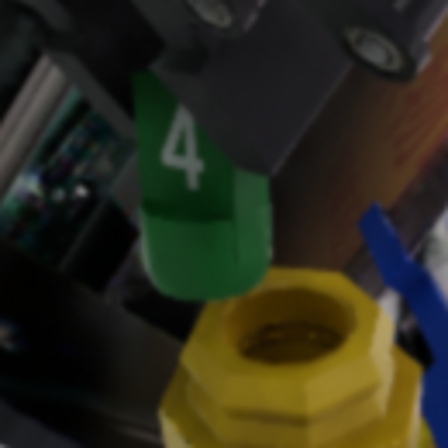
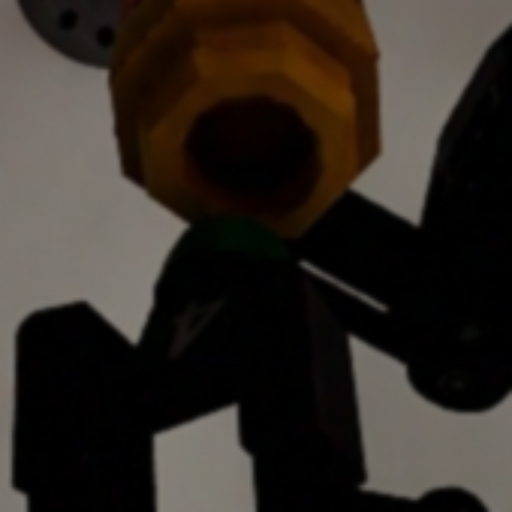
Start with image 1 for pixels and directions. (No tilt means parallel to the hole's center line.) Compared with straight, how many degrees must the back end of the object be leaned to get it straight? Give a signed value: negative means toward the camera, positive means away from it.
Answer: -11°

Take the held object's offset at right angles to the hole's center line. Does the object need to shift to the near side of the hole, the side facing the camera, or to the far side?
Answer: far

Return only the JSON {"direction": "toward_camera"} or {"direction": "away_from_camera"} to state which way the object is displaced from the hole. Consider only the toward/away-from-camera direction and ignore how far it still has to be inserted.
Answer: {"direction": "toward_camera"}

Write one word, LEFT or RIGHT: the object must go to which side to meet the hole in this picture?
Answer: RIGHT

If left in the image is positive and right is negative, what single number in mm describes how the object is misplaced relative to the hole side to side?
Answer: +9.8 mm

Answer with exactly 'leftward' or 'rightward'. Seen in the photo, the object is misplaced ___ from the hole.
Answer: leftward

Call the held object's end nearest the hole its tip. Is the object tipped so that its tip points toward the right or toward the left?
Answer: Its tip points toward the left.

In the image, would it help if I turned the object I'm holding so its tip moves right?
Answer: Yes
